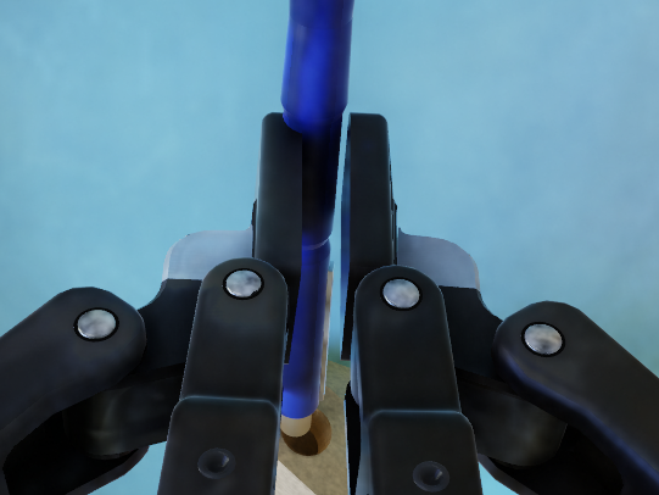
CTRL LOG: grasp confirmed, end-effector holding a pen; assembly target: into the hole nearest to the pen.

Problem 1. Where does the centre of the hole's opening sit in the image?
(306, 430)
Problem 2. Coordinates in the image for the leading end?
(295, 426)
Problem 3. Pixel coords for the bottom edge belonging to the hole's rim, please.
(306, 456)
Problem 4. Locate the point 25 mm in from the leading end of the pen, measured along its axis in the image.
(299, 351)
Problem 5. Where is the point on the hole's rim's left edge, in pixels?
(280, 427)
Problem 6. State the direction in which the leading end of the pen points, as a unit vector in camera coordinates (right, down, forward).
[-0.06, 0.75, 0.66]
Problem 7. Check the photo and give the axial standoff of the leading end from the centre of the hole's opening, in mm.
1.6
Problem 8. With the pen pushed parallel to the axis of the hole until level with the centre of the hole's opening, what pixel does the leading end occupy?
(293, 428)
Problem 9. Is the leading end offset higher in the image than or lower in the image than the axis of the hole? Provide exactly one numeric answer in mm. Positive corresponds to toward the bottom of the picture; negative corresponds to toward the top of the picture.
-0.1
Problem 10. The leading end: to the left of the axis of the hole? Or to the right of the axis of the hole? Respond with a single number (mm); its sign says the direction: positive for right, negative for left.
-3.0
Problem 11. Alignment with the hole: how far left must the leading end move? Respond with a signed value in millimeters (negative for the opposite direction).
-3.0
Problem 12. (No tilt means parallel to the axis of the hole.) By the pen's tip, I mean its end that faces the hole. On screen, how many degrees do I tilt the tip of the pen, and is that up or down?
16°, up
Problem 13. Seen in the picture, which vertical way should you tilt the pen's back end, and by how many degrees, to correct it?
Down, 16°
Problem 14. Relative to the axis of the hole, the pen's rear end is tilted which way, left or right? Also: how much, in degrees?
12° left
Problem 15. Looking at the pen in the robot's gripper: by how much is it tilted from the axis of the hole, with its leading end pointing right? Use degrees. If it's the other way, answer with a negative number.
12
